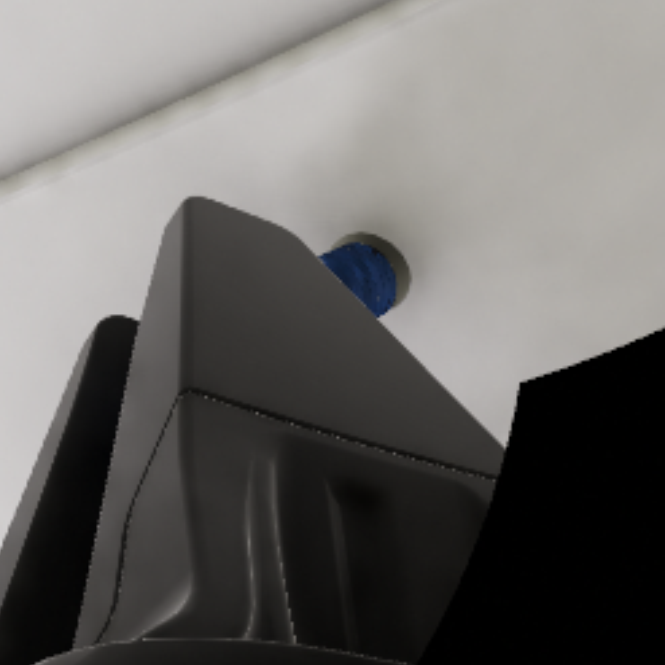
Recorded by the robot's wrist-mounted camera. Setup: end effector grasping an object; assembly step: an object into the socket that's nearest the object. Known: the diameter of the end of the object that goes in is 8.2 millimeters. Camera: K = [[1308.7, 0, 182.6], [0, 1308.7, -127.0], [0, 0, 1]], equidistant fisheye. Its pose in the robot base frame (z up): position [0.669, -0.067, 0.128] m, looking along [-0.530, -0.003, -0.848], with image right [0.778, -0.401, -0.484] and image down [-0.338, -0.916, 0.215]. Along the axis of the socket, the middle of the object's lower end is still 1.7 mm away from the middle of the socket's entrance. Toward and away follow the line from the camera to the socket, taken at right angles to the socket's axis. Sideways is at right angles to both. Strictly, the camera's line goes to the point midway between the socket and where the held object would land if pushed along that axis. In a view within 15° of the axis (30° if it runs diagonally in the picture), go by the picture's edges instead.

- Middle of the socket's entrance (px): (367, 273)
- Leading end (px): (361, 281)
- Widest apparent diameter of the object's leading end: 80 px
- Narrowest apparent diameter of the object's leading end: 68 px
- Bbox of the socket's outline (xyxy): [327, 234, 409, 311]
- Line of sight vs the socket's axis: 37°
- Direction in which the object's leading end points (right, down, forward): [0.60, 0.02, 0.80]
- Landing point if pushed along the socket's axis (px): (367, 273)
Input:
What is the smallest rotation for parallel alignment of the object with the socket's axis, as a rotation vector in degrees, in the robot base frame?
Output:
[15, 2, 0]
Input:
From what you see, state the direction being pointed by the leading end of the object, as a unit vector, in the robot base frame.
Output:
[0.04, -0.26, -0.96]
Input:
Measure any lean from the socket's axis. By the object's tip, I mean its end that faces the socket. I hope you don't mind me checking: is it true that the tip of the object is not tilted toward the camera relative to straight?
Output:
Yes
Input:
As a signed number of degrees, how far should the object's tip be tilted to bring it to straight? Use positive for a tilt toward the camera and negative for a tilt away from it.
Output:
+7°
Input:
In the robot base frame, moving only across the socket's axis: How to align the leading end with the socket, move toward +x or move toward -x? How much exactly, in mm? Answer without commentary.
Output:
+x, 0.1 mm
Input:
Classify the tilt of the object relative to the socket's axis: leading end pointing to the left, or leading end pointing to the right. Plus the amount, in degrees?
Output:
Right, 14°
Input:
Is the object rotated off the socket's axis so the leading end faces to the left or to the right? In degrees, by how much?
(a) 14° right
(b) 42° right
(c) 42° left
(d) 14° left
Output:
a
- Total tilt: 15°
